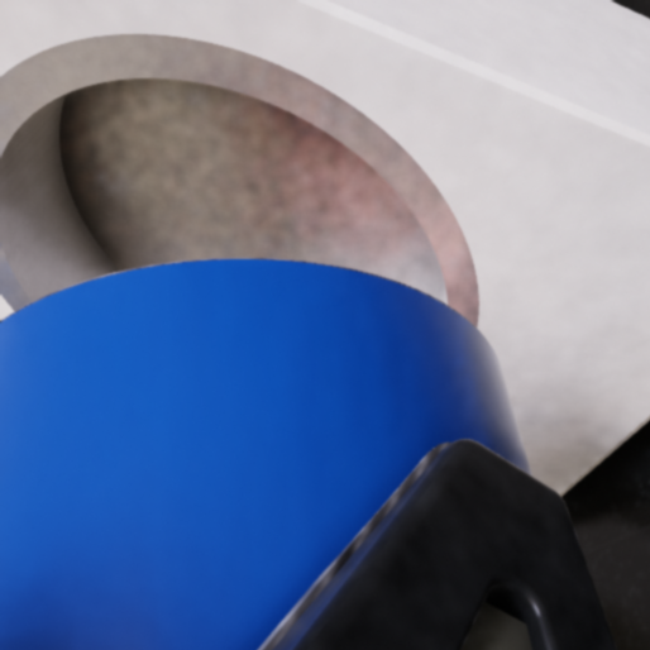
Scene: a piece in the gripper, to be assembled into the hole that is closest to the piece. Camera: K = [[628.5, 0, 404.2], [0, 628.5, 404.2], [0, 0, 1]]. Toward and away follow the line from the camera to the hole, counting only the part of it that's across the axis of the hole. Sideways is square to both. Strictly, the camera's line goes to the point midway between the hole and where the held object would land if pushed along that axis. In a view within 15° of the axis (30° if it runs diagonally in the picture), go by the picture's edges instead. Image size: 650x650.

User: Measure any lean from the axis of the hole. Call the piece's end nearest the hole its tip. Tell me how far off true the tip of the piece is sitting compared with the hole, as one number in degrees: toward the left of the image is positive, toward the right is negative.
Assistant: 18°
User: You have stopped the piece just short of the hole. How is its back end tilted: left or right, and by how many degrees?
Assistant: Right, 18°
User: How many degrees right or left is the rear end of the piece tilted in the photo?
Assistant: 18° right.
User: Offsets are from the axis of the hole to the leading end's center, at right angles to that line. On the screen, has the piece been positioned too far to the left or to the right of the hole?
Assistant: It has been positioned too far to the right.
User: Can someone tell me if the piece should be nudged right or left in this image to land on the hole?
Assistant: It should be nudged left.
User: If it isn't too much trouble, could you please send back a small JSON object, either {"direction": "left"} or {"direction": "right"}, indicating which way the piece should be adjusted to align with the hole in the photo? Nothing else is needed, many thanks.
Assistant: {"direction": "left"}
